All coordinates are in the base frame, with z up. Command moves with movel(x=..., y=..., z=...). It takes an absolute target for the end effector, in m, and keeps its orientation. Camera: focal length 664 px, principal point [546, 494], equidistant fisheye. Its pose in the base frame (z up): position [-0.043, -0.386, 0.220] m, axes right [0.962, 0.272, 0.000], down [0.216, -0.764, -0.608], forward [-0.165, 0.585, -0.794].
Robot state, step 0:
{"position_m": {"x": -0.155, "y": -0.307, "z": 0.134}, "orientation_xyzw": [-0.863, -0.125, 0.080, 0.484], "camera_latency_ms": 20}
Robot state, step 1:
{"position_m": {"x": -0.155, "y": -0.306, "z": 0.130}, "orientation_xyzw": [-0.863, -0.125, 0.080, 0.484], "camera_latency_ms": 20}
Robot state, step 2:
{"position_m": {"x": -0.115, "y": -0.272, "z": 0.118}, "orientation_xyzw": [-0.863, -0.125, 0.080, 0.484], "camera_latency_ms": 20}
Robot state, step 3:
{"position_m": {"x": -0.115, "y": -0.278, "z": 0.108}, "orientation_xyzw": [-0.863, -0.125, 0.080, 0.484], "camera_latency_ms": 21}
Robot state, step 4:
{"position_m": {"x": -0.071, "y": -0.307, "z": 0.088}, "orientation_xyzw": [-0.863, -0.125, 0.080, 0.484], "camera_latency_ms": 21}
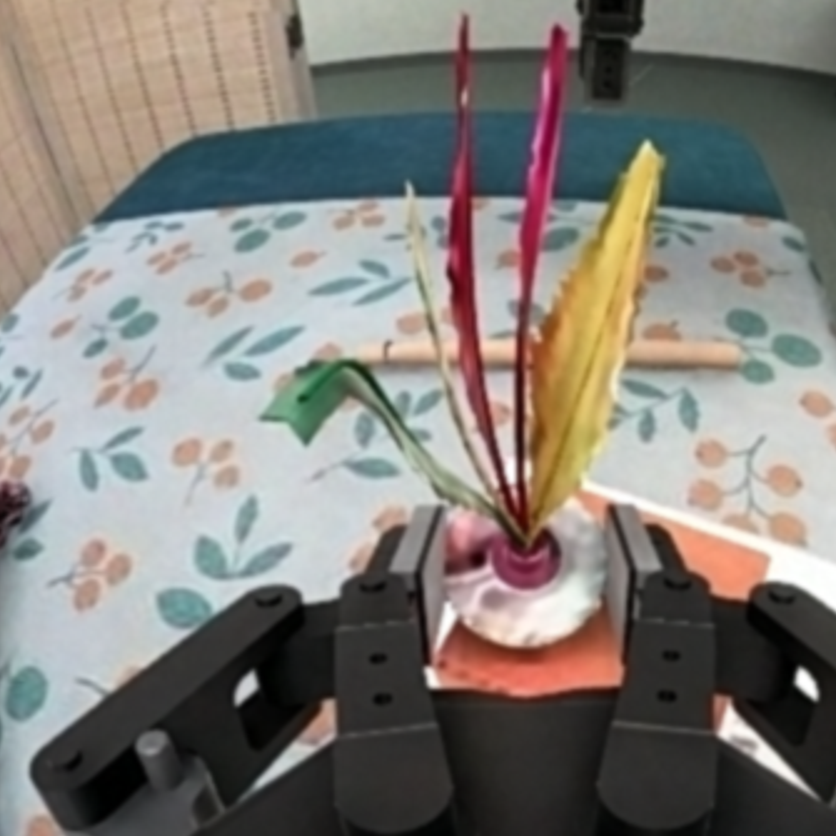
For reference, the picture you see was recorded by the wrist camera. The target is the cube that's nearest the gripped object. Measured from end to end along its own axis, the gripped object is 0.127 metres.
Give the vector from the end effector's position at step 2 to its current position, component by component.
{"x": 0.044, "y": -0.035, "z": -0.030}
